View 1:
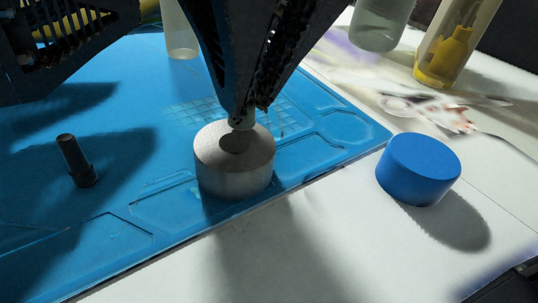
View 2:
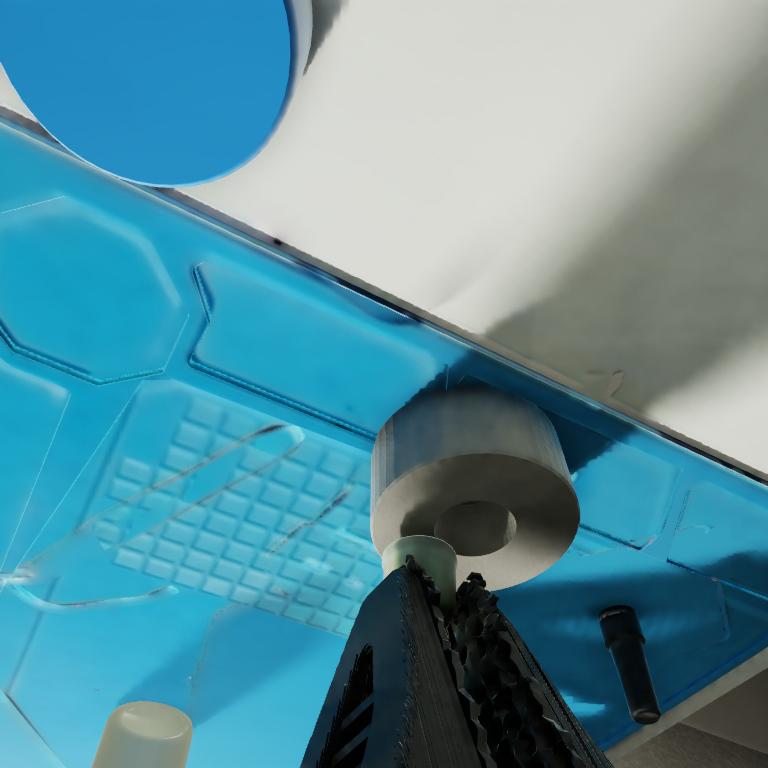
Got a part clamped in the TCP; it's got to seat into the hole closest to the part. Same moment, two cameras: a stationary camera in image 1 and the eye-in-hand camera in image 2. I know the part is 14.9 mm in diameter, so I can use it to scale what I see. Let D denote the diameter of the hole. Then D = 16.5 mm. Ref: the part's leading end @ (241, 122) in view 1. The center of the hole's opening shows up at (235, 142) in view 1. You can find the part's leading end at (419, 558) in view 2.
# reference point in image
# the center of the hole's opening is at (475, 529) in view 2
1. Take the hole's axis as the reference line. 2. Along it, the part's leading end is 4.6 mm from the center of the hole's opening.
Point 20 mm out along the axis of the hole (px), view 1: (235, 110)
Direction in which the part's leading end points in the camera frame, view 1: [-0.06, 0.77, 0.64]
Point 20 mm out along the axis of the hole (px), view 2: (488, 616)
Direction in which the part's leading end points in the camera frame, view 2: [0.03, -0.64, 0.77]
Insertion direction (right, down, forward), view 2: [-0.01, -0.60, 0.80]
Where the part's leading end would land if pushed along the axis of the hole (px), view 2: (418, 540)
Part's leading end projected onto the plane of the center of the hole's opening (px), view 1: (241, 128)
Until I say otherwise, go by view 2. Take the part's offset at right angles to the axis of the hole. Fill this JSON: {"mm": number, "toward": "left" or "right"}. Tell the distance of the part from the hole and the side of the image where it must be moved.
{"mm": 12, "toward": "right"}
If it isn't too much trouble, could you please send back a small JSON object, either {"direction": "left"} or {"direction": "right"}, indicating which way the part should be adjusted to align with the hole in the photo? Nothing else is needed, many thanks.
{"direction": "right"}
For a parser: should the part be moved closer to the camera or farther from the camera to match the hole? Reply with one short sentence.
It should be moved closer to the camera.
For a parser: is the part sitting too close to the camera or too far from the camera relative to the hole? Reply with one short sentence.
It is too far from the camera.
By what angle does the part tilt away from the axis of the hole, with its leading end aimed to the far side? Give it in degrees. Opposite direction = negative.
-3
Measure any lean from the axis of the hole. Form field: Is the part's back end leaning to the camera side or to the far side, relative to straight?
The back end leans 3° to the far side.
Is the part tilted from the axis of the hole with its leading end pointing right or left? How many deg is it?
3 degrees right
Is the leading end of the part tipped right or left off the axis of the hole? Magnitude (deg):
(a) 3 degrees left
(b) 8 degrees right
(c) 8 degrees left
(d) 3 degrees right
d
